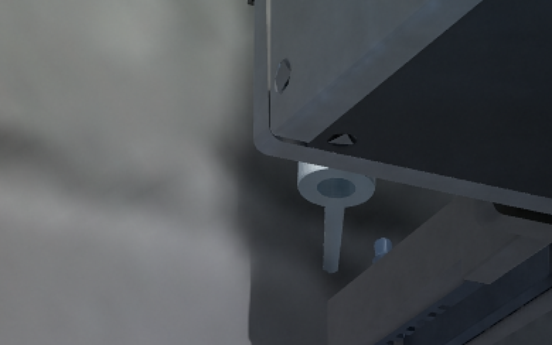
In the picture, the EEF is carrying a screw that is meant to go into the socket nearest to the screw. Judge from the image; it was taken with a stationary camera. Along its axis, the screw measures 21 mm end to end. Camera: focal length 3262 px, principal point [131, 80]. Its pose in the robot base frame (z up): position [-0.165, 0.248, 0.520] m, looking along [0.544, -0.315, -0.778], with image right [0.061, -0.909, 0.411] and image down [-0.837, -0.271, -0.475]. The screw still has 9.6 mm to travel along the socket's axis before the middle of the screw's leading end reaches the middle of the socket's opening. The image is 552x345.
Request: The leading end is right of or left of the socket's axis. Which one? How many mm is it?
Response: Right, 9.2 mm

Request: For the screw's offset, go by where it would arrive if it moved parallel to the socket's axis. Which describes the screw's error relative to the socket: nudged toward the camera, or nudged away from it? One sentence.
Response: It's nudged away from the camera.

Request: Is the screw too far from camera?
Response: Yes

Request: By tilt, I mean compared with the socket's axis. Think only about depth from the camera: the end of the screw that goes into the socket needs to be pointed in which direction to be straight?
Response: Toward the camera

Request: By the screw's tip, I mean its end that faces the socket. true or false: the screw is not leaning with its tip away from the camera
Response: false

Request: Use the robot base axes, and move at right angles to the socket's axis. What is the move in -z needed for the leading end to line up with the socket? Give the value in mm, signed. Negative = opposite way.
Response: 2.1

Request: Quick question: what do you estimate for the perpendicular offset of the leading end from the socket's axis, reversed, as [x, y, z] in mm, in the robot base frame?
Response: [0.0, 9.3, -2.1]

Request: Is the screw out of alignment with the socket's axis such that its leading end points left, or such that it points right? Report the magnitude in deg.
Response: Left, 5°

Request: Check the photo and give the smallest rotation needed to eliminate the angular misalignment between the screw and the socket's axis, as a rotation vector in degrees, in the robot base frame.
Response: [0, -11, -1]

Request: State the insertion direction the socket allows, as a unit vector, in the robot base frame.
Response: [1.00, 0.00, 0.00]

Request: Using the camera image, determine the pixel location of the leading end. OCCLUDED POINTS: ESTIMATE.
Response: [382, 237]

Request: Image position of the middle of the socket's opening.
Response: [336, 188]

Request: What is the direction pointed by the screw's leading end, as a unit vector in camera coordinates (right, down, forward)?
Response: [-0.03, -0.74, 0.67]

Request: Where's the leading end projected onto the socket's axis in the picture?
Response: [335, 230]

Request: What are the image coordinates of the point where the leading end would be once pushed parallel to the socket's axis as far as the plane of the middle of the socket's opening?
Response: [383, 195]

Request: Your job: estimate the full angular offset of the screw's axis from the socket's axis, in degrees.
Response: 11°
